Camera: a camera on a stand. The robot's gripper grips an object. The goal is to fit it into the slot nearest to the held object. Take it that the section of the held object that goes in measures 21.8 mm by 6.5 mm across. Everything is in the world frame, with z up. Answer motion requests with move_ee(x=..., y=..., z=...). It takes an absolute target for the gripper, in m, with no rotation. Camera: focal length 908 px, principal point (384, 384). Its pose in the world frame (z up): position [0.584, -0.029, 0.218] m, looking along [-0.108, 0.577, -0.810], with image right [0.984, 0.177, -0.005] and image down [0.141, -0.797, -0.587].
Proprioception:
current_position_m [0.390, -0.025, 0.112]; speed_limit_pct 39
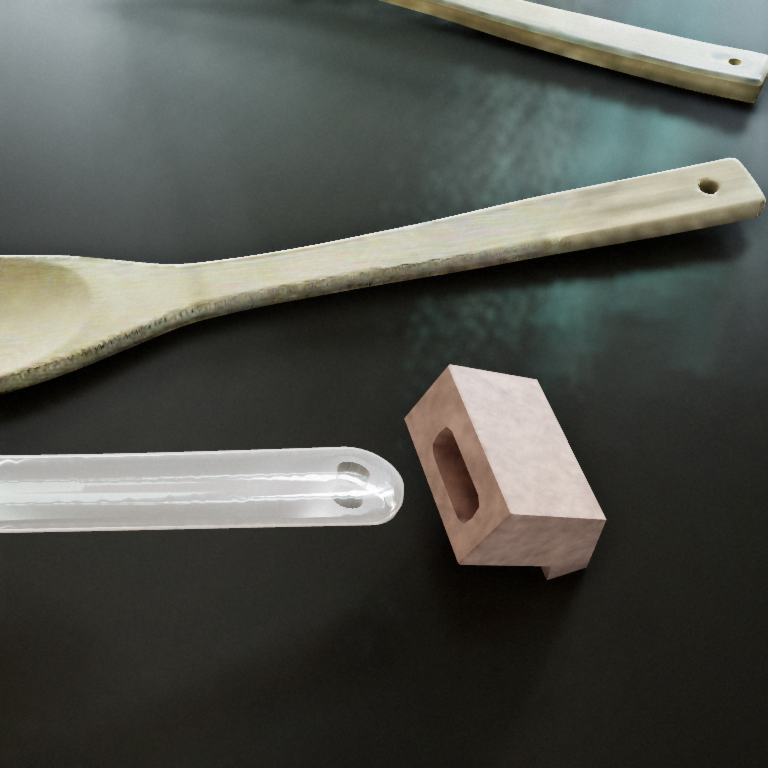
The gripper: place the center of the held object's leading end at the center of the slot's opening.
move_ee(x=0.402, y=-0.015, z=0.102)
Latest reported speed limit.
39%
